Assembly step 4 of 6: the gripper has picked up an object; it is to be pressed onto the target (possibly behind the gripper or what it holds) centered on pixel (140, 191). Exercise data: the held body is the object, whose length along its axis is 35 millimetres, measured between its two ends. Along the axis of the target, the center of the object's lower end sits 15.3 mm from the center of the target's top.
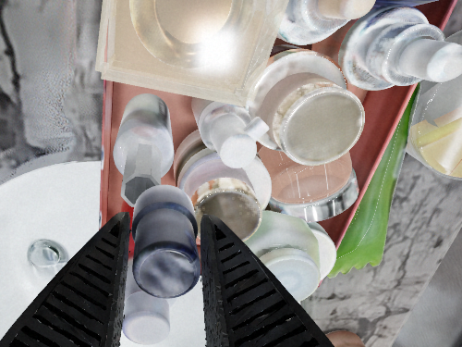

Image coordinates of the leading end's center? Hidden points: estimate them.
(163, 212)
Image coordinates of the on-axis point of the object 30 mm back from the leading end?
(166, 262)
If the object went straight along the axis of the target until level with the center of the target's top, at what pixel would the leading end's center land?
(162, 191)
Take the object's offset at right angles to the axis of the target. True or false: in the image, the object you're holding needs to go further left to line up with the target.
True
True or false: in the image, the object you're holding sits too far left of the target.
False
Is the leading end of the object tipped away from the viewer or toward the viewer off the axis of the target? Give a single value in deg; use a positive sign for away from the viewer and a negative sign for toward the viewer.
5.3
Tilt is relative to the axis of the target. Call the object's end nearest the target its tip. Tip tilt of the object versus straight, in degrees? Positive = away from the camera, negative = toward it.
+5.3°
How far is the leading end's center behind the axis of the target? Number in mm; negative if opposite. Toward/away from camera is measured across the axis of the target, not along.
-0.2
